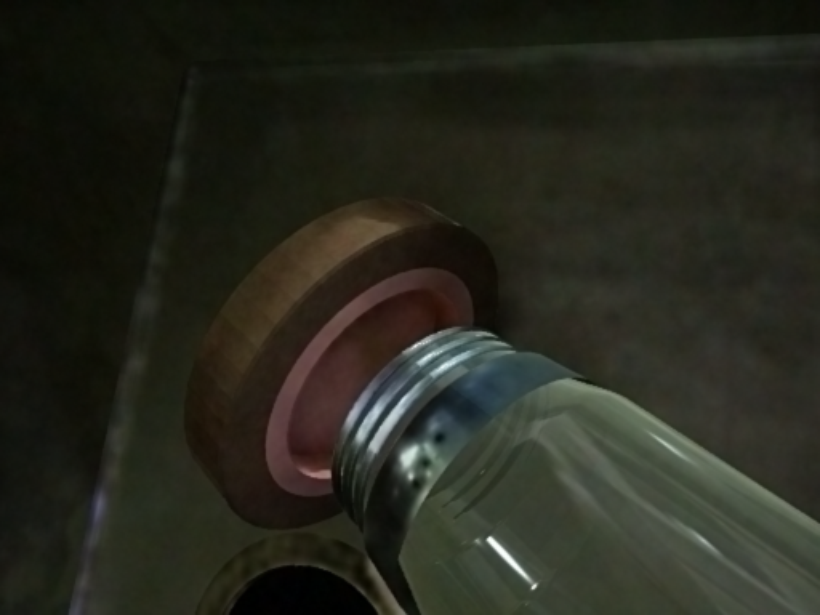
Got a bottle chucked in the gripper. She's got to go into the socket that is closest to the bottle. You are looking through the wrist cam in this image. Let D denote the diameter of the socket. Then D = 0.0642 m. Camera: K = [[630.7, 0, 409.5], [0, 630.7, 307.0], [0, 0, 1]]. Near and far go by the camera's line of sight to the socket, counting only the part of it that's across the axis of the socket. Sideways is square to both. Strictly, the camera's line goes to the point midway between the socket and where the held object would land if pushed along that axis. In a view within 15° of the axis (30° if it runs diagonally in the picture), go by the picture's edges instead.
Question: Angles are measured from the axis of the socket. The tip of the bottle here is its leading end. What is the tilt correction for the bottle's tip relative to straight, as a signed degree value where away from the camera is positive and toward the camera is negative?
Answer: -8°

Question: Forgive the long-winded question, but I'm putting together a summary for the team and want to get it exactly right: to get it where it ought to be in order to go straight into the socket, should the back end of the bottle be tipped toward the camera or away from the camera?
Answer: Away
